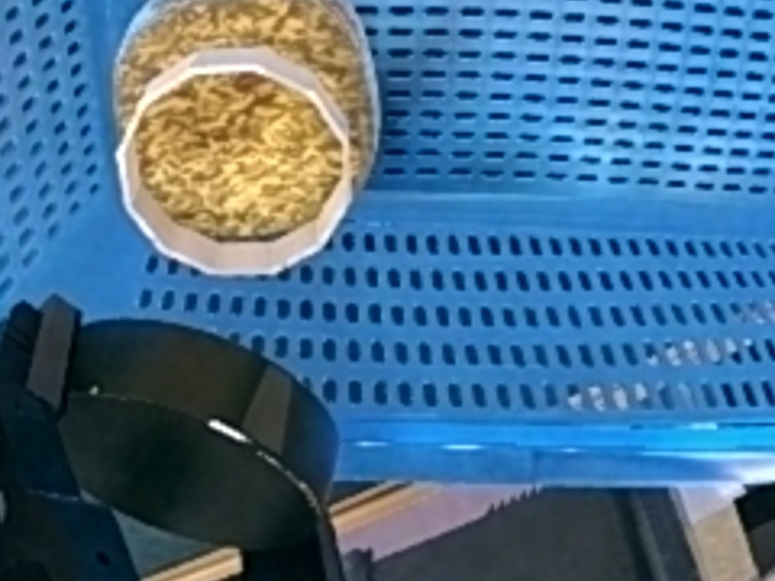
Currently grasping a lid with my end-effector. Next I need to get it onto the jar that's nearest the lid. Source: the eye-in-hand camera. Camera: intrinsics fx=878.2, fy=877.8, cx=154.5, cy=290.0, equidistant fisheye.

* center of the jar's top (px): [234, 176]
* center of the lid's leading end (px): [196, 409]
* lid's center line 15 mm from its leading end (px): [171, 470]
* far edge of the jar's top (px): [215, 275]
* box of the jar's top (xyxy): [118, 65, 350, 275]
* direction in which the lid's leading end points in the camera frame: [0.35, -0.76, 0.54]
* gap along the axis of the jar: 51 mm
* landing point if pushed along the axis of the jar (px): [220, 281]

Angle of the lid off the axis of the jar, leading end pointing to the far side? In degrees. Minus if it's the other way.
-22

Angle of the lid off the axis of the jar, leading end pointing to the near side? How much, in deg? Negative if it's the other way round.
22

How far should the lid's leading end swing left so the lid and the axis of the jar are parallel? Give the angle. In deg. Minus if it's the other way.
9

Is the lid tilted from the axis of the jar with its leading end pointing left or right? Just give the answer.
right

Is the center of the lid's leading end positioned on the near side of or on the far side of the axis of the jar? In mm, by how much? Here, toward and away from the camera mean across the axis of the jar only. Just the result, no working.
far side, 30 mm

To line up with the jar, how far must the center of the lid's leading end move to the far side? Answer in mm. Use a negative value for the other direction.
-30
